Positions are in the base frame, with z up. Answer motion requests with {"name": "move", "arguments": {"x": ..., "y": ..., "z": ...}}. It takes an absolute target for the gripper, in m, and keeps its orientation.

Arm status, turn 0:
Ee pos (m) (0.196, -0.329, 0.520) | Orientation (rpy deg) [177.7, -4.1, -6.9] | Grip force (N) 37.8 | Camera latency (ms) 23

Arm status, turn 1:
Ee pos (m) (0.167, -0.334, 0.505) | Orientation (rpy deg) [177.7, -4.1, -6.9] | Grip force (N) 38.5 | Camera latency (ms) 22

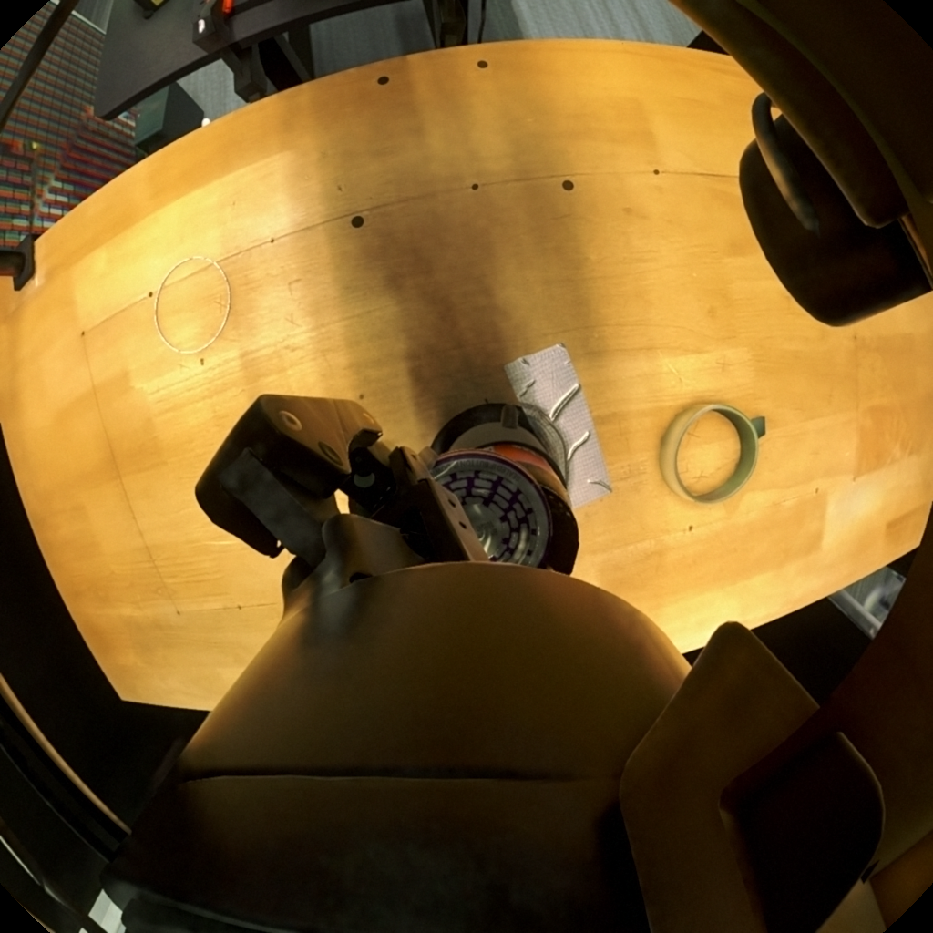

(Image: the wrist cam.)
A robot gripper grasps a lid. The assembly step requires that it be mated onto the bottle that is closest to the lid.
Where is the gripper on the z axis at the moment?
0.505 m

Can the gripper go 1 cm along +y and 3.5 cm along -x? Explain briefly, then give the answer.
Now at (0.167, -0.334, 0.505)
Move by (-0.035, 0.010, 0.000)
x: 0.167 - 0.035 = 0.132
y: -0.334 + 0.010 = -0.324
z: 0.505 + 0.000 = 0.505
=> {"name": "move", "arguments": {"x": 0.132, "y": -0.324, "z": 0.505}}

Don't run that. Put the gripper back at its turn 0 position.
{"name": "move", "arguments": {"x": 0.196, "y": -0.329, "z": 0.520}}

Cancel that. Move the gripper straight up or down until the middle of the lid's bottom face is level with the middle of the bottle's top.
{"name": "move", "arguments": {"x": 0.167, "y": -0.334, "z": 0.491}}
